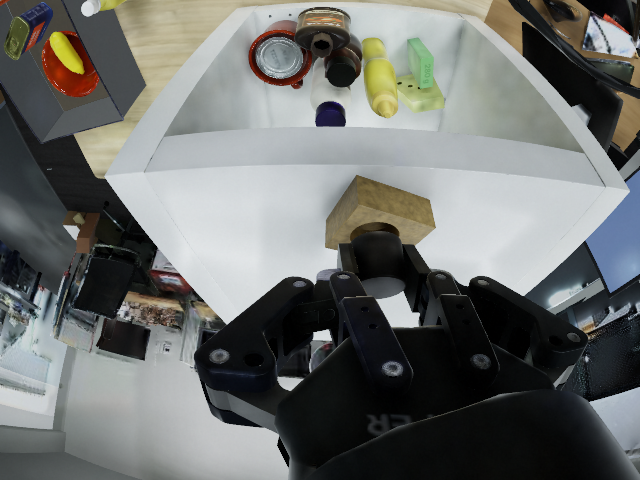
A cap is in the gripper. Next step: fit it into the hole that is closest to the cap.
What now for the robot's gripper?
Shift the cap 14 mm away from the camera. Then slide it straight in.
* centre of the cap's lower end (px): (375,246)
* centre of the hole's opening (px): (374,237)
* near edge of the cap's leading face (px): (373,230)
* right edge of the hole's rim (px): (399,235)
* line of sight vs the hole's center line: 57 degrees
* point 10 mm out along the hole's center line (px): (375,250)
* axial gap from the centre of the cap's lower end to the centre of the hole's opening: 15 mm
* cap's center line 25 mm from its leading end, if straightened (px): (377,287)
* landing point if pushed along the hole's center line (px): (373,223)
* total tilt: 1 degree
